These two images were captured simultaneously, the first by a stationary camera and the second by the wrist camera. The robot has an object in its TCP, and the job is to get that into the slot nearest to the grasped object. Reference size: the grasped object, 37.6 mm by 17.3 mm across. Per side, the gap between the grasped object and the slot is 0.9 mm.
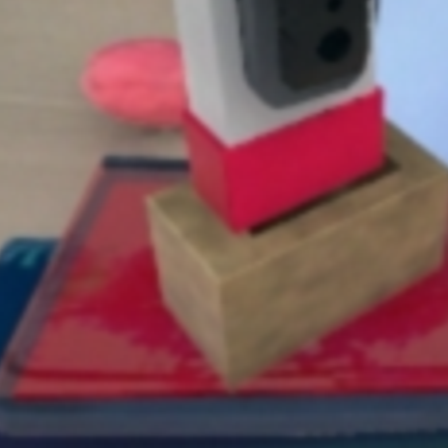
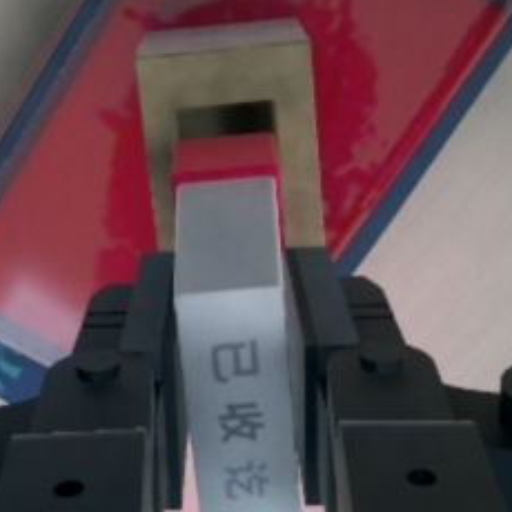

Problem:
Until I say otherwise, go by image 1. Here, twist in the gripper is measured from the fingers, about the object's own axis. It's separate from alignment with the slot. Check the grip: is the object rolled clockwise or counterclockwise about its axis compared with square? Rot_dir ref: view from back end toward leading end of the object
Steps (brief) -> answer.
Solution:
Across its leading end, its midline runs from (213, 213) to (362, 147)
Square in the fingers, that would run from (210, 210) to (365, 150)
So it's rolled about 4° counterclockwise
Answer: Counterclockwise
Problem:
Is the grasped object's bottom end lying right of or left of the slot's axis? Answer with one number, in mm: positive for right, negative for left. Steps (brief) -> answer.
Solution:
Leading end at (293, 178), slot at (309, 177)
Gap along the axis ≈ 1.7 mm
Pushed straight in, it lands at (293, 184)
Its miss has a component of 16.6 px left
Scale that way ≈ 4.58 px/mm
Offset = 16.6 / 4.58 = 3.6 mm
Answer: -3.6
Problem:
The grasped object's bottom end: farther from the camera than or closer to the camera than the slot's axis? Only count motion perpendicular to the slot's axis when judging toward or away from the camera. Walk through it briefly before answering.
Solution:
Image 1: leading end at (293, 178), slot at (309, 177)
Image 2: leading end at (233, 234), slot at (231, 209)
Let g be the gap along the axis, d the offset away from image 1's camera, and s the offset to the right in image 1
s ≈ -3.6 mm
In image 1 it looks 0.0 mm out along the axis: 0.78 g + 0.63 d + 0.01 s = 0.0
In image 2 it looks 0.0 mm across the axis (right is positive): -0.87 d + 0.49 s = 0.0
Solving: g = 1.7 mm, d = -2.0 mm
Answer: Closer
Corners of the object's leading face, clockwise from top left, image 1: (193, 191), (341, 130), (384, 165), (234, 236)
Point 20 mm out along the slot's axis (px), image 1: (308, 104)
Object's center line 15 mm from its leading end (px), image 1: (288, 123)
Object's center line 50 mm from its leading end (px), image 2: (238, 361)
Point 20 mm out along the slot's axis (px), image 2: (233, 245)
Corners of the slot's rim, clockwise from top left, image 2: (167, 109), (275, 99), (292, 304), (191, 313)
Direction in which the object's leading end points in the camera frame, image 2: [-0.02, -0.33, 0.95]
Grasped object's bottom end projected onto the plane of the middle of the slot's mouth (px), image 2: (233, 231)
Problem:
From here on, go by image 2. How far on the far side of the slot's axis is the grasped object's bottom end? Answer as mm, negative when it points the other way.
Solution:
4.2
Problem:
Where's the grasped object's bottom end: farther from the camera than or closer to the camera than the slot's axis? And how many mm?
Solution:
Farther, 4.2 mm
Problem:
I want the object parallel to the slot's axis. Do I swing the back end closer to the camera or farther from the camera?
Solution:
Closer
